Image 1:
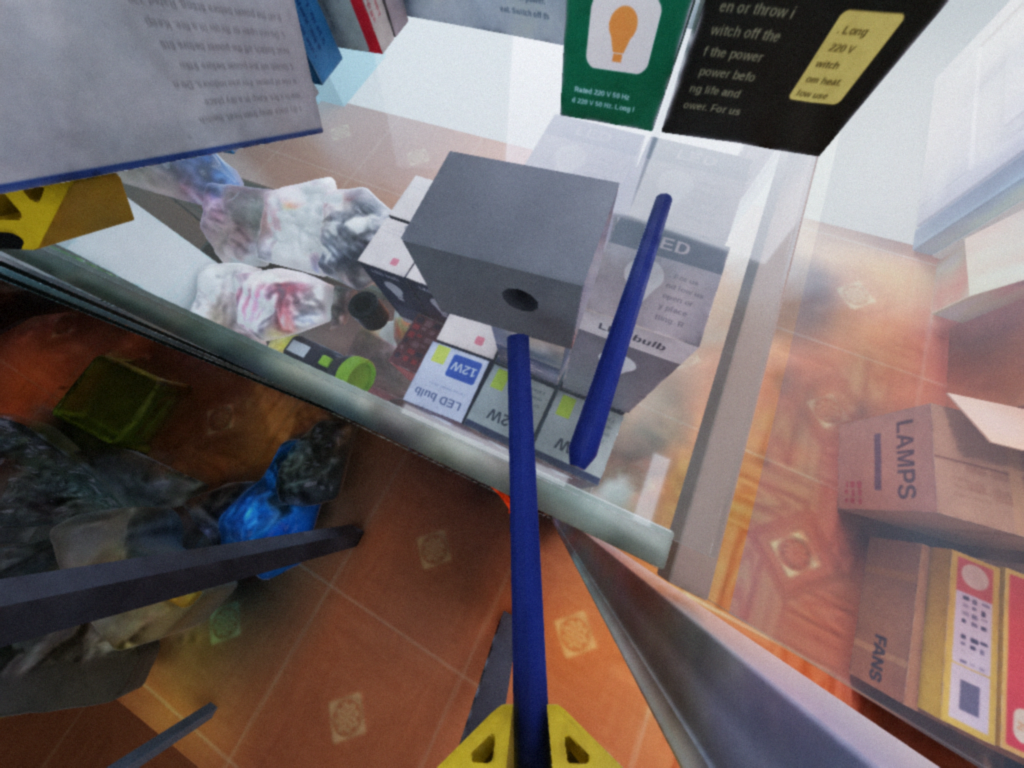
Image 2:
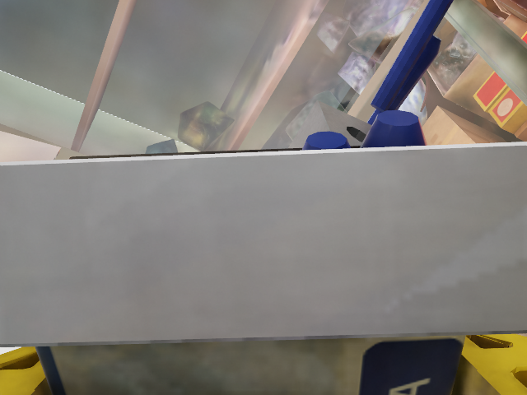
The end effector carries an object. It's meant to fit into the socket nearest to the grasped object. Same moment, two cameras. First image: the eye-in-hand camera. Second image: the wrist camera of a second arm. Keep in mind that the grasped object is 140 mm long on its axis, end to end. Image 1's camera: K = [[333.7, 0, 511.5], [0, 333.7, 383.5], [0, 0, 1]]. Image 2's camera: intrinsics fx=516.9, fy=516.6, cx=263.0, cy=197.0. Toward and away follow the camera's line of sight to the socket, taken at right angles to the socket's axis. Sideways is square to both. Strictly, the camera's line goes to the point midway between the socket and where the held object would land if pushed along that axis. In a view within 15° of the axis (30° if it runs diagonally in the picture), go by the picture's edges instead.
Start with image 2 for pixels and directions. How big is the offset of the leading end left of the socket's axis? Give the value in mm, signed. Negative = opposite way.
-0.1
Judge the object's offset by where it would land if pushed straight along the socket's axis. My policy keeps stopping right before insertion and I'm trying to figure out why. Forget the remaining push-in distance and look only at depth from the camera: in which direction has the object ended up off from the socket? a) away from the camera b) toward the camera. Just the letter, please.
a
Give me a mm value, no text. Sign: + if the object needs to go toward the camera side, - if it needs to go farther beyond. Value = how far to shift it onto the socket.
4.5
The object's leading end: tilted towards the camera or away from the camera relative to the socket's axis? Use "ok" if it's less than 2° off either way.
Towards
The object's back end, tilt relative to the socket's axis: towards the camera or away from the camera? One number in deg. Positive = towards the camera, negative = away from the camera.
-22
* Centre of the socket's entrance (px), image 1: [520, 300]
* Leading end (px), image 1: [518, 337]
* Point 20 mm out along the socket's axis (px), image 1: [500, 348]
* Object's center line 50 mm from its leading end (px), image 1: [523, 484]
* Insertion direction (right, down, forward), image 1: [0.35, -0.90, 0.27]
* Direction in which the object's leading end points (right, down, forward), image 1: [-0.03, -0.98, 0.21]
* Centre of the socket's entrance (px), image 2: [359, 135]
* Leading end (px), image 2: [377, 108]
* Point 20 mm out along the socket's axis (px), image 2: [385, 97]
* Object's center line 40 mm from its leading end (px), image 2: [426, 26]
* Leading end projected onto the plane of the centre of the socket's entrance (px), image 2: [361, 133]
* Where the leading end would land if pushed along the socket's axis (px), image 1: [530, 306]
